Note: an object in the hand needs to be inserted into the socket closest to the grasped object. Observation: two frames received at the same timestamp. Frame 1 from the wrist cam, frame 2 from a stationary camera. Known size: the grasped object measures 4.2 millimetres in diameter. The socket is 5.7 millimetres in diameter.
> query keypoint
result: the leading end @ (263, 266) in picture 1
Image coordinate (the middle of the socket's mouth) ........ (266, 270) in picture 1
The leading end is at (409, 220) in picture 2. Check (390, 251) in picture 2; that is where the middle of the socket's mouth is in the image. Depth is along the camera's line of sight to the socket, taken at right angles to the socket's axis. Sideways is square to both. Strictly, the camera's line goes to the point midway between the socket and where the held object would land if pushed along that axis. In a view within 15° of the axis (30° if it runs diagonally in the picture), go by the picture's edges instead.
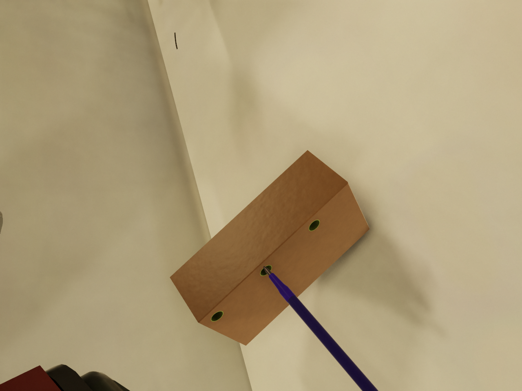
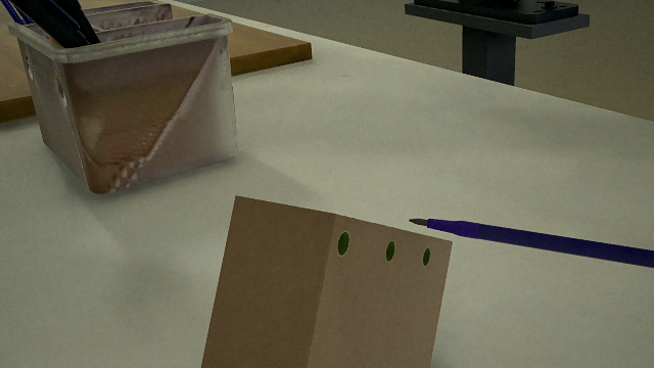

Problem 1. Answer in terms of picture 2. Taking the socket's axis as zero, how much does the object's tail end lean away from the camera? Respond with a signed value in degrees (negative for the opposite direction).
0

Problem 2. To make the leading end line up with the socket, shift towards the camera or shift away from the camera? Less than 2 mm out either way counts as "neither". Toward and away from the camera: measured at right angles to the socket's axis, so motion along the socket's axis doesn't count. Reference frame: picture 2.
neither

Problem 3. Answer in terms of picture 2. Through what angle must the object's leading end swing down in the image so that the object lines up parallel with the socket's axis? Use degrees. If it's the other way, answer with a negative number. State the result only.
-1
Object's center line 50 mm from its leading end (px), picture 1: (345, 361)
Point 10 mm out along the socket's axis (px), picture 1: (279, 286)
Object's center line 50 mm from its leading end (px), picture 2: (604, 251)
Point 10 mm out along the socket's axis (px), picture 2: (424, 258)
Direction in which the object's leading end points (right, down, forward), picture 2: [-0.87, -0.13, 0.47]
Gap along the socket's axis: 3 mm
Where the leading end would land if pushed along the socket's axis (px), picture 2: (398, 218)
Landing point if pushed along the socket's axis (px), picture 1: (259, 261)
